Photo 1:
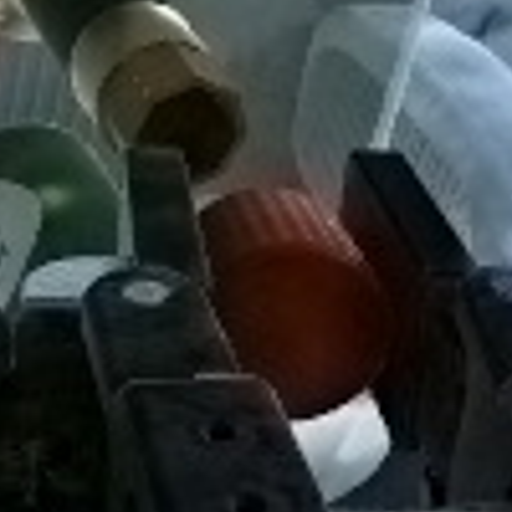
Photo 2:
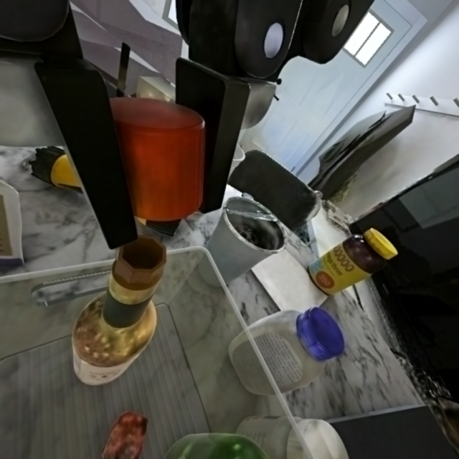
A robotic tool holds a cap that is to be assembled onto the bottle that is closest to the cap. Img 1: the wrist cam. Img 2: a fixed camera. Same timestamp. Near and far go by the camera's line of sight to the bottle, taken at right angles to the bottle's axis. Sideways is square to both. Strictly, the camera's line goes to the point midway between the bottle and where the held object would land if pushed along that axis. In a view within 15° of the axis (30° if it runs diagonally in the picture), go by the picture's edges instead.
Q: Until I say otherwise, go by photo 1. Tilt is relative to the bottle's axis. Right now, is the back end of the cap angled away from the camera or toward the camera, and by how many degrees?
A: Toward the camera, 16 degrees
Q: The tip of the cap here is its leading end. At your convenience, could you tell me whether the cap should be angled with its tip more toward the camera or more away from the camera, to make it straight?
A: Toward
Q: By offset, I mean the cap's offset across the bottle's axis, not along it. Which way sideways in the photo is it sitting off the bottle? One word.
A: left
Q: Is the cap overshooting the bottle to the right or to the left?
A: left
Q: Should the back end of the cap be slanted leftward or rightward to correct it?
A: It should be slanted rightward.
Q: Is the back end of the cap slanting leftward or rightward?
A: It slants leftward.
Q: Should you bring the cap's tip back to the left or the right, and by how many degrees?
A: The left, 5°
